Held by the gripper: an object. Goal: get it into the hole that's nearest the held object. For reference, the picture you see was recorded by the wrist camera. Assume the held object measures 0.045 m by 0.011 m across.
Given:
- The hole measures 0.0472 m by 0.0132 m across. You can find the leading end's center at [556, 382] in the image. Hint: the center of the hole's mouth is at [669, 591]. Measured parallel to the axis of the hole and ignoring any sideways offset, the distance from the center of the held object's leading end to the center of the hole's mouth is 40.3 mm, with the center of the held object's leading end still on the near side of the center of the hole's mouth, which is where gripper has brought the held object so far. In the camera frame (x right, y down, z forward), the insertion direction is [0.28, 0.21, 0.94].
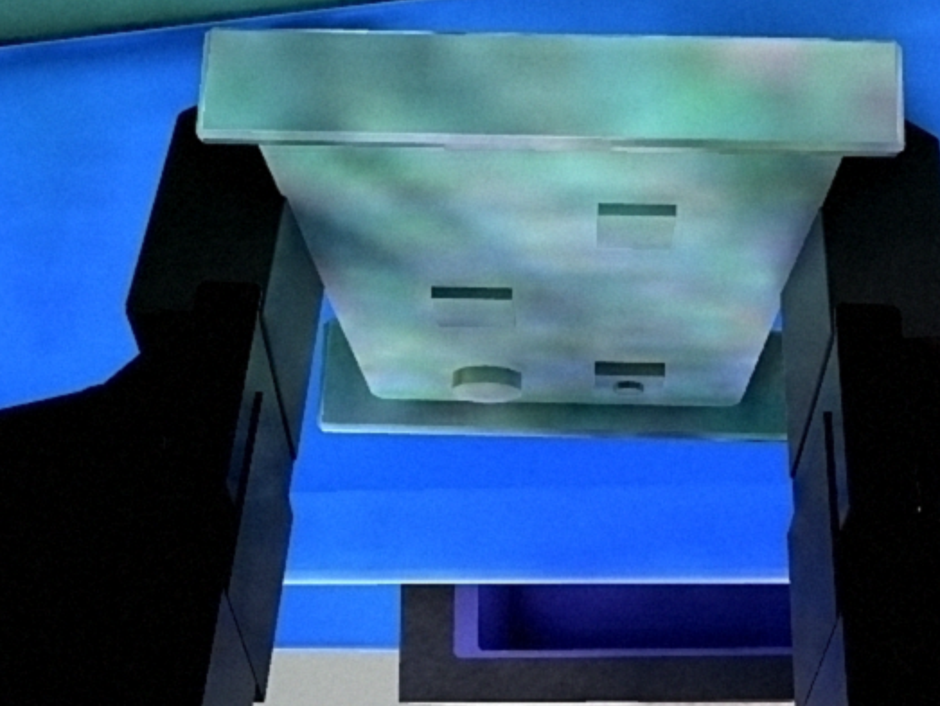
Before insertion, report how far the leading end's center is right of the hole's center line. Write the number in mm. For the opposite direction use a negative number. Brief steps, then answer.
Leading end at [556, 382], hole at [669, 591]
Gap along the axis ≈ 40.3 mm
Pushed straight in, it lands at [649, 452]
Its miss has a component of 17.4 px left
Scale that way ≈ 8.27 px/mm
Offset = 17.4 / 8.27 = 2.1 mm
Answer: -2.1
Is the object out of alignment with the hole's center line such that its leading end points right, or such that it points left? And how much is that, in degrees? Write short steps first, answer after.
Leading end at [556, 382]
50 mm back along its center line: [552, 176]
If it were straight, that would be at [347, 223]
The difference has a component of 195.2 px right
At about 14.43 px/mm, that's 195.2 / 14.43 = 13.5 mm
Its back end leans asin(13.5 / 50) = 16° that way, so its leading end points left
Answer: left, 16 degrees
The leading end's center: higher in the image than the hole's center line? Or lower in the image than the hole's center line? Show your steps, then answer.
Leading end at [556, 382], hole at [669, 591]
Gap along the axis ≈ 40.3 mm
Pushed straight in, it lands at [649, 452]
Its miss has a component of 139.2 px up in the image
Scale that way ≈ 8.4 px/mm
Offset = 139.2 / 8.4 = 16.6 mm
Answer: higher
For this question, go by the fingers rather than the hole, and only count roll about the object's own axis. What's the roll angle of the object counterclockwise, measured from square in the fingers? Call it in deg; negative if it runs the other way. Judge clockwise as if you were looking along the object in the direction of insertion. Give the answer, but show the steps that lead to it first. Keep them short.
Across its leading end, its midline runs from [322, 377] to [792, 387]
Square in the fingers, that would run from [322, 373] to [792, 391]
So it's rolled about 1° counterclockwise
Answer: +1
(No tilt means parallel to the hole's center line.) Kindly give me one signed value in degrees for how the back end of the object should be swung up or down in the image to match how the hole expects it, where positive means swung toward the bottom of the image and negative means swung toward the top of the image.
+3°
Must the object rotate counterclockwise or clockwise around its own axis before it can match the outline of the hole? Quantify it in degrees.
counterclockwise, 1 degree
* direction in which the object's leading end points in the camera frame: [0.01, 0.27, 0.96]
